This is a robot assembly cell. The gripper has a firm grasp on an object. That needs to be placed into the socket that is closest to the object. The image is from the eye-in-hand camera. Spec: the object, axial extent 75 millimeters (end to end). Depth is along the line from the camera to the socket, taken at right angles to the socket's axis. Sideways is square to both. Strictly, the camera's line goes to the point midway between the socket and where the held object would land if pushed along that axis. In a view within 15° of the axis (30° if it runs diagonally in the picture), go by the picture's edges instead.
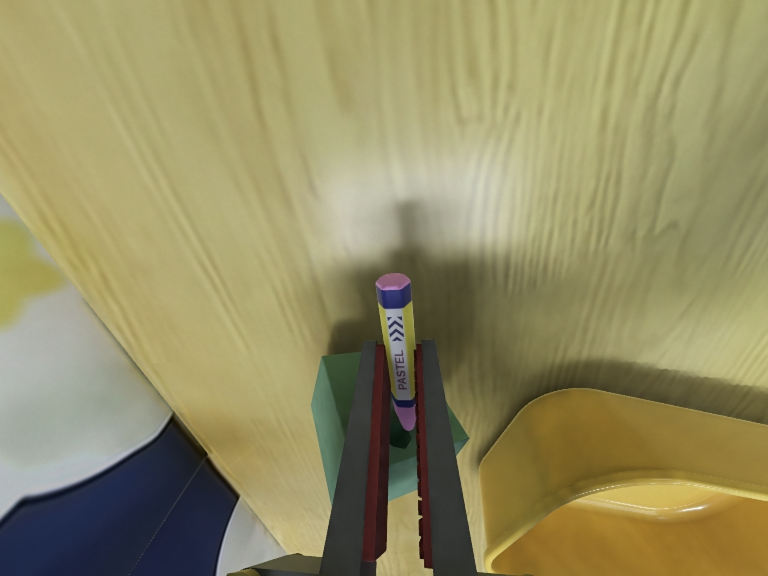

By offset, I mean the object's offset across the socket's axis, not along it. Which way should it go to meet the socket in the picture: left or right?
Left
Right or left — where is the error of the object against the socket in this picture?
Right
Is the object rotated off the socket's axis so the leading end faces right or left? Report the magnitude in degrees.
right, 20°
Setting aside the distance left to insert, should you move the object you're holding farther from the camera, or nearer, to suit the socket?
Nearer
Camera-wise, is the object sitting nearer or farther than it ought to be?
farther
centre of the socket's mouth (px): (398, 435)
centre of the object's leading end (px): (408, 426)
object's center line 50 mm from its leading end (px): (399, 339)
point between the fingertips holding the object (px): (401, 362)
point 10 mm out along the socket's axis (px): (405, 422)
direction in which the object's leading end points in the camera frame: [0.11, 0.88, 0.47]
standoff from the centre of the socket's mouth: 3 mm
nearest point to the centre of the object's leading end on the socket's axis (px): (400, 430)
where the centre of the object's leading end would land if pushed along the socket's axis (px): (406, 430)
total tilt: 22°
